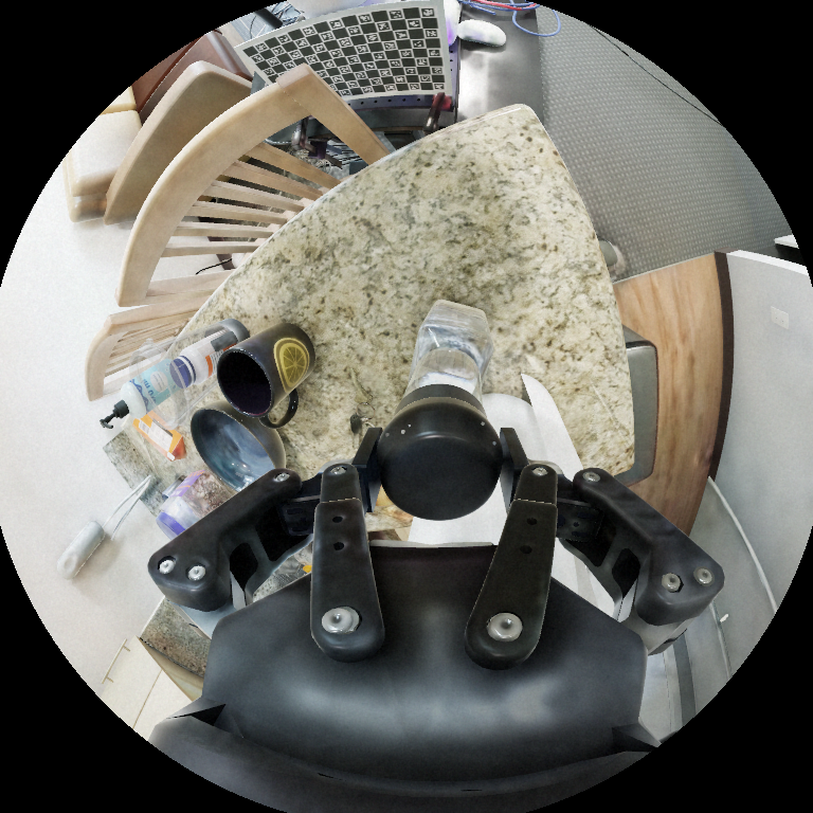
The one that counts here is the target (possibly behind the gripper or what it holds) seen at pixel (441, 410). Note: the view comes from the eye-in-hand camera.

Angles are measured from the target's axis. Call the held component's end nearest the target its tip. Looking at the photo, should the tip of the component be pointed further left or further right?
It should be pointed further right.
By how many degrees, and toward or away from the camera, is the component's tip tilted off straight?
5 degrees, away from the camera.
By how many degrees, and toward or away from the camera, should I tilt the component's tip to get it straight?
5 degrees, toward the camera.
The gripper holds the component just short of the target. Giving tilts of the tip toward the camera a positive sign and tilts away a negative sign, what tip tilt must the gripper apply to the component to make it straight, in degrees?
+5°
